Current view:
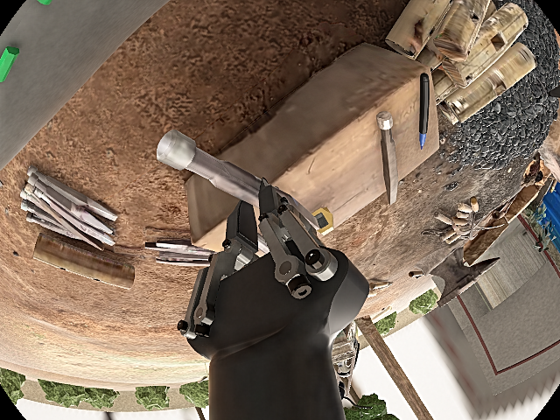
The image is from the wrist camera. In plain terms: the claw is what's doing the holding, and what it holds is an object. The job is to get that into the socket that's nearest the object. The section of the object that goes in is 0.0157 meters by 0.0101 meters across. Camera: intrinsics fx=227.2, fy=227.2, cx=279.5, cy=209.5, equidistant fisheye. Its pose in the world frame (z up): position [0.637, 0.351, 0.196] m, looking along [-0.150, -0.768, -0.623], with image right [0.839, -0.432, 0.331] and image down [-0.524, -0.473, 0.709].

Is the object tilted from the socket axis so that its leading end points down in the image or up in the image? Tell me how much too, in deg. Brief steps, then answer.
Leading end at (316, 224)
50 mm back along its center line: (299, 215)
If it were straight, that would be at (311, 219)
The difference has a component of 5.1 px up in the image
At about 0.94 px/mm, that's 5.1 / 0.94 = 5.4 mm
Its back end leans asin(5.4 / 50) = 6° that way, so its leading end points down in the image
So: down, 6°
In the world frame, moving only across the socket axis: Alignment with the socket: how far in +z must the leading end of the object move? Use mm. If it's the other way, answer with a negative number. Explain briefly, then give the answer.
Move right ≈ 3.8 mm, along [0.87, -0.18, 0.45]
Move down in the image ≈ -7.6 mm, along [-0.49, -0.33, 0.81]
z: 3.8 × 0.45 + -7.6 × 0.81 = -4.4 mm
So: -4.4
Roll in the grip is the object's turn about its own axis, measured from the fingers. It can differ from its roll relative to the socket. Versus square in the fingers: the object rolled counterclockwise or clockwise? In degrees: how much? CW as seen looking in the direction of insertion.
clockwise, 9°
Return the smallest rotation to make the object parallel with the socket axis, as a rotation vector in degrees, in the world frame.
[13, 4, -9]
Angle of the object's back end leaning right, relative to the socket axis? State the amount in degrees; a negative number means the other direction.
-15
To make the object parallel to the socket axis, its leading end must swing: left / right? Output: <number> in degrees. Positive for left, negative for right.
15
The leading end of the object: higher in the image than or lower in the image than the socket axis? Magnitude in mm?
lower, 7.6 mm
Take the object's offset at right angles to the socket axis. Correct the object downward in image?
No
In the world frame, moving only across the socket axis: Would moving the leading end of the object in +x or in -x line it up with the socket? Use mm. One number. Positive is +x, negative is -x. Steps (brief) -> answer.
Move right ≈ 3.8 mm, along [0.87, -0.18, 0.45]
Move down in the image ≈ -7.6 mm, along [-0.49, -0.33, 0.81]
x: 3.8 × 0.87 + -7.6 × -0.49 = 7.0 mm
So: 7.0
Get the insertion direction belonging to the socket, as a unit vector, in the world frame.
[0.00, -0.93, -0.38]
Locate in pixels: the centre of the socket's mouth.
(321, 220)
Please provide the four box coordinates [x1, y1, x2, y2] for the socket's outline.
[314, 213, 327, 227]
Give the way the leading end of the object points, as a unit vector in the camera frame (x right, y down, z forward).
[0.51, 0.26, 0.82]
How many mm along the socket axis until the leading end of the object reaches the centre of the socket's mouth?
Unclear when looking along the axis: roughly 4 to 35 mm. A side view would settle it.
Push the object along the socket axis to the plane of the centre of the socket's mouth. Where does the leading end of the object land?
(318, 226)
